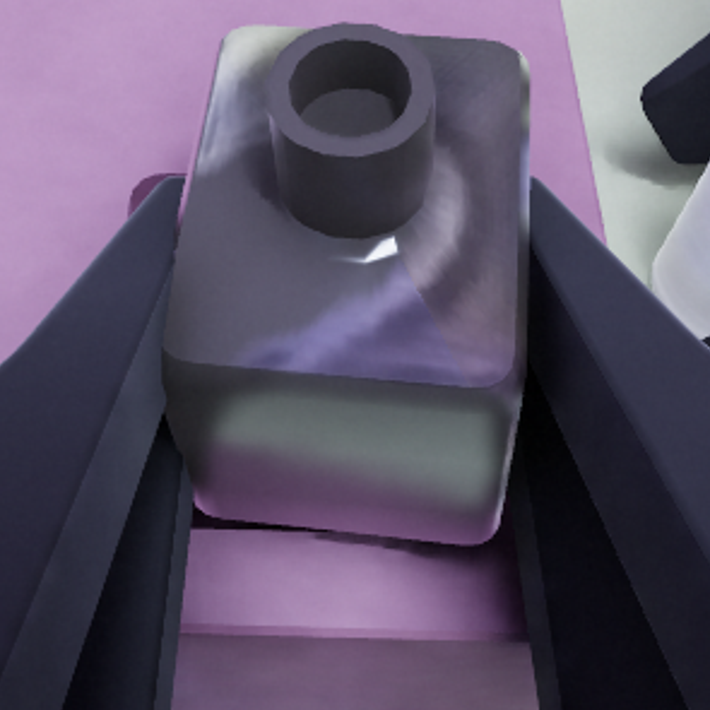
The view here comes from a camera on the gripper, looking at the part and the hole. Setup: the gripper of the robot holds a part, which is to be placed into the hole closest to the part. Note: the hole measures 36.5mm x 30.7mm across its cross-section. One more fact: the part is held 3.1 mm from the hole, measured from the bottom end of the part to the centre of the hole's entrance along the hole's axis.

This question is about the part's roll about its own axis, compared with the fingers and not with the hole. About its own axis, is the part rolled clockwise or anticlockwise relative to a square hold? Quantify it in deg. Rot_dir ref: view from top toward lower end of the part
clockwise, 7°

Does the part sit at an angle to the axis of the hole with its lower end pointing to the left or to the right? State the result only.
right

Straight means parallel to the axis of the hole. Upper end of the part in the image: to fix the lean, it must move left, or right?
right

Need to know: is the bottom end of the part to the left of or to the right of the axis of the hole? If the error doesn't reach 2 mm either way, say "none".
right

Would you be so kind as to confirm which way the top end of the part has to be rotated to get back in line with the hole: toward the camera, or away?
Away

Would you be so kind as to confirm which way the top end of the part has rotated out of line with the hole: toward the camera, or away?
Toward

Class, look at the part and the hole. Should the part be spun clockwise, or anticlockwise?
anticlockwise

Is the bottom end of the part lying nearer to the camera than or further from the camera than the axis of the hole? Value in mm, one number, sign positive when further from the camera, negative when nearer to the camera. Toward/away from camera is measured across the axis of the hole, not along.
-2

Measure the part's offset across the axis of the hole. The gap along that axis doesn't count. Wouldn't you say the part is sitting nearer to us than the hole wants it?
Yes

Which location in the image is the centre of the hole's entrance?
(277, 336)

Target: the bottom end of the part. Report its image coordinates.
(360, 360)

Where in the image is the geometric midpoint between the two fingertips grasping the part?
(349, 231)

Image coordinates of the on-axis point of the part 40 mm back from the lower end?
(369, 98)

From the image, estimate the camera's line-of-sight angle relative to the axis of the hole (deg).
30°

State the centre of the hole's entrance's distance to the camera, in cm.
12.9 cm

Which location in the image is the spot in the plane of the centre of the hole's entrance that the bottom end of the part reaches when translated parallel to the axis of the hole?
(356, 376)

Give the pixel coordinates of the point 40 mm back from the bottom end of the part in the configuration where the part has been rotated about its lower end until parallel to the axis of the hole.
(432, 78)

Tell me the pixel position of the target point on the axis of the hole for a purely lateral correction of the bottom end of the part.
(280, 319)
